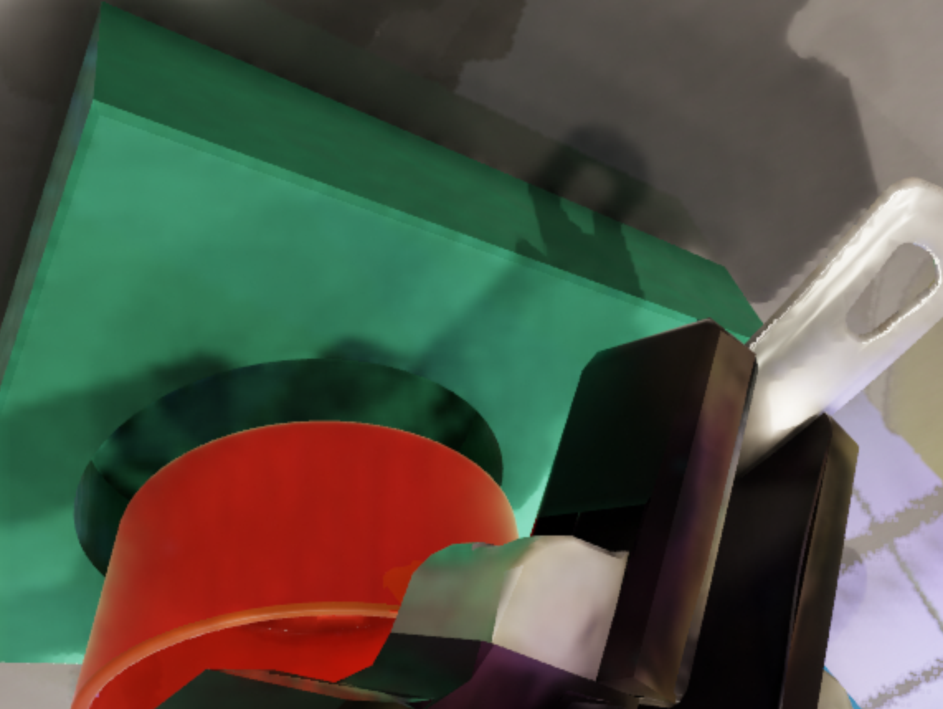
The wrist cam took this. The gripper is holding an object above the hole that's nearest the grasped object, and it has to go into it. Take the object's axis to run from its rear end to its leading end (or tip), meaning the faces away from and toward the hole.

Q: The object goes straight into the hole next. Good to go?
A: No. Tilt the object's rear end 8° right, pivoting on its leading end. Shift the object 3 mm left and 3 mm to the near side. Then push it straight in.

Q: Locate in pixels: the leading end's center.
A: (330, 535)

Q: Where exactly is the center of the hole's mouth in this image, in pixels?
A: (308, 507)

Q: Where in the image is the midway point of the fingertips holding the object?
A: (727, 394)

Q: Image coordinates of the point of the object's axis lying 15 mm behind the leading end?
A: (328, 615)

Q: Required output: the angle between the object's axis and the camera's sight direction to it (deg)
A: 55

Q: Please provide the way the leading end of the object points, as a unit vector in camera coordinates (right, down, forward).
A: [-0.20, -0.73, 0.65]

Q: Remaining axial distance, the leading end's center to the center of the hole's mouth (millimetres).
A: 4 mm

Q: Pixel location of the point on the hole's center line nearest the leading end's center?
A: (310, 526)

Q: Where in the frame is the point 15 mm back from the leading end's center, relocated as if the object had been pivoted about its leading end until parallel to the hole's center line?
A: (342, 611)

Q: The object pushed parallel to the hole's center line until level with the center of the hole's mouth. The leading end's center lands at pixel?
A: (327, 516)
